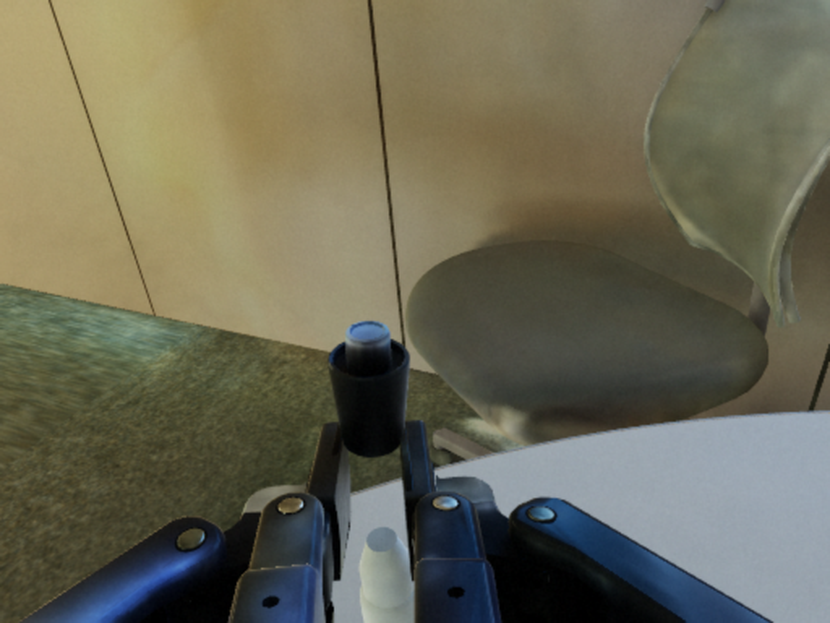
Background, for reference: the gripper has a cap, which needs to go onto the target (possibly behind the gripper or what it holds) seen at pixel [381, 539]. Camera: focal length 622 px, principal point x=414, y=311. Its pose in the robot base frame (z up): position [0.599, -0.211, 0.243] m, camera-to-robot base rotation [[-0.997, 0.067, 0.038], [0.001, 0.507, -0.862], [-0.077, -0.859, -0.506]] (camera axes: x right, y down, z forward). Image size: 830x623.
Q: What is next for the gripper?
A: Swing the cap's back end 4° left and 2° to the near side, pivoting on its leading end. Shift the cap 7.1 mm to the near side. Then slide it straight on.
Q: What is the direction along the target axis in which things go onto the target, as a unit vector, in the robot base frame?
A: [0.00, 0.00, -1.00]
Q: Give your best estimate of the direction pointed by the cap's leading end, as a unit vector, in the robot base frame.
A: [0.07, 0.05, -1.00]
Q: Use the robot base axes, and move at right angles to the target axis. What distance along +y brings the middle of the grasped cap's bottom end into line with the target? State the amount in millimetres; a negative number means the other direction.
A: 7.3
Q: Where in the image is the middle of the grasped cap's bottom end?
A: x=373, y=437
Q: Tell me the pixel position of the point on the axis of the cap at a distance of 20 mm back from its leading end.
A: x=369, y=369
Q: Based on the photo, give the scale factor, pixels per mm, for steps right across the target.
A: 3.8
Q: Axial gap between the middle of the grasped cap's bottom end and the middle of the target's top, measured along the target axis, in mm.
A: 28.7 mm
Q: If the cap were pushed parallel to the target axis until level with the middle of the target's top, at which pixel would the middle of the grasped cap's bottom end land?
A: x=384, y=517
